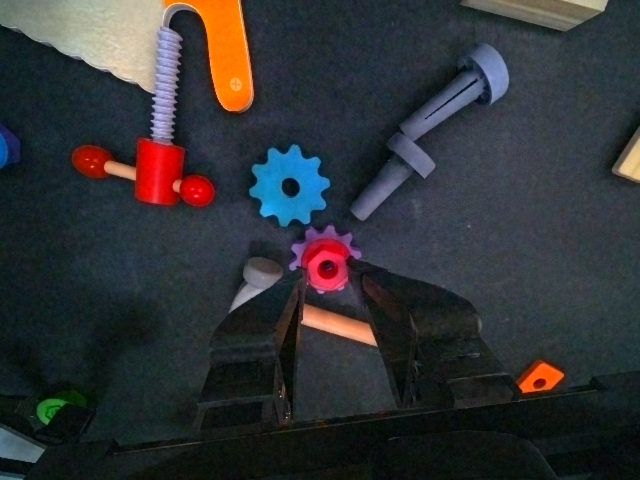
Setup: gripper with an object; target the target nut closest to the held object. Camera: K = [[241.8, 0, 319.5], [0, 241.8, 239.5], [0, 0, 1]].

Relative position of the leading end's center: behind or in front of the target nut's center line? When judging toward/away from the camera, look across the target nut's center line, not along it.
in front
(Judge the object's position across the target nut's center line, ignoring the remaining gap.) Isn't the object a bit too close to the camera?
Yes
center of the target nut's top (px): (327, 269)
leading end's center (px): (326, 262)
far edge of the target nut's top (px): (331, 291)
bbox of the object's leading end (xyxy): [300, 237, 351, 285]
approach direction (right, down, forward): [-0.04, -0.29, 0.96]
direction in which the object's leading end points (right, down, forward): [-0.04, -0.29, 0.96]
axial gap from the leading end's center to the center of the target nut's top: 0.1 mm
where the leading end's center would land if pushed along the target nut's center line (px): (326, 262)
